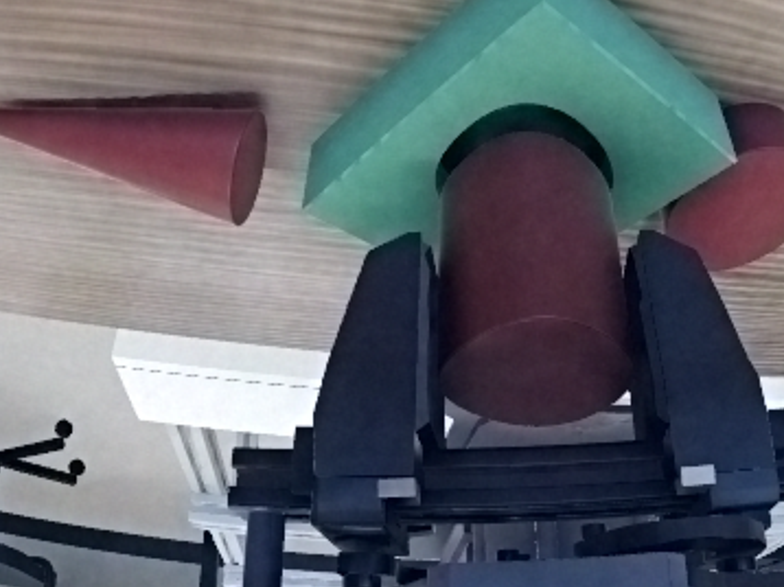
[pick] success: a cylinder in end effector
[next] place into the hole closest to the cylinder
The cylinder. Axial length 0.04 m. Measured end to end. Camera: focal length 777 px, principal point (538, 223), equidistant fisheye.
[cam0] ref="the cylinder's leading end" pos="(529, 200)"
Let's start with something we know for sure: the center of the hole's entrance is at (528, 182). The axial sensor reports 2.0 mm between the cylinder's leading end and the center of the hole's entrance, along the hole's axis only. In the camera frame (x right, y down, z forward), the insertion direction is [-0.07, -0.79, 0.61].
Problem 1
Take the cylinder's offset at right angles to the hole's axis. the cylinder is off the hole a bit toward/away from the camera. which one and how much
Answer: away, 3.1 mm
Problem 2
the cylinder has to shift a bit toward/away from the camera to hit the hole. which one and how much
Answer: toward, 3.1 mm
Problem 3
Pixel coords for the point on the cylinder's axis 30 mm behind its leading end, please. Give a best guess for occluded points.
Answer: (540, 329)
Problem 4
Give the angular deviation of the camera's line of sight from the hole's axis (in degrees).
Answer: 49 degrees
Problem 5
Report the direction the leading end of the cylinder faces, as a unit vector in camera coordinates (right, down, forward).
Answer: [-0.08, -0.78, 0.62]
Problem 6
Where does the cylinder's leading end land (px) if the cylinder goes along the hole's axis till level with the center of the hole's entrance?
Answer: (528, 192)
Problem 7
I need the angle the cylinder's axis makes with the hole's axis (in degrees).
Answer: 1 degree
